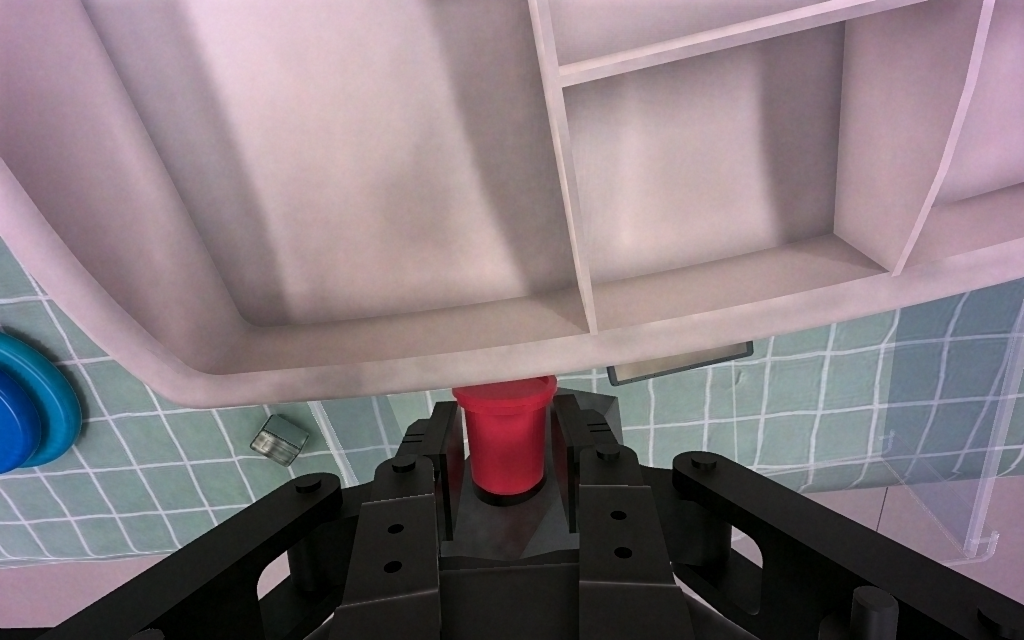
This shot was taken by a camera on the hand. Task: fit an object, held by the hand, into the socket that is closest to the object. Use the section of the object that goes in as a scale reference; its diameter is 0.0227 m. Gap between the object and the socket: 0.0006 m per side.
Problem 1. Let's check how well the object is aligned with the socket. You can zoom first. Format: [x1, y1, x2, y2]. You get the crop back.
[370, 350, 620, 600]
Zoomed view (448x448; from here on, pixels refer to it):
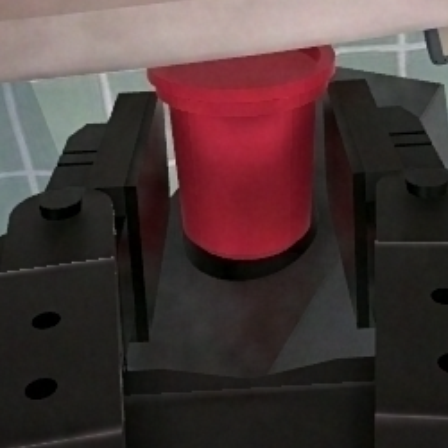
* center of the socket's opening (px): x=250, y=226
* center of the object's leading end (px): x=247, y=232
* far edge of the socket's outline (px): x=238, y=182
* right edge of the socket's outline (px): x=316, y=207
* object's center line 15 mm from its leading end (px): x=244, y=147
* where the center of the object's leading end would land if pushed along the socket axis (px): x=253, y=255
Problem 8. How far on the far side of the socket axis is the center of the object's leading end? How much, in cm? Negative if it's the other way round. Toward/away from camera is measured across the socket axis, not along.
-0.68
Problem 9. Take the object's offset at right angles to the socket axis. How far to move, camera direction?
6.8 mm away from the camera.
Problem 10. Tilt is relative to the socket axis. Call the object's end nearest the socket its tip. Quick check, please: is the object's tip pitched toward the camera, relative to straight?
Yes
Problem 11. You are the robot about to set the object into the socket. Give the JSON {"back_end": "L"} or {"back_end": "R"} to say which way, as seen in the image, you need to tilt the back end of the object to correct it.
{"back_end": "L"}
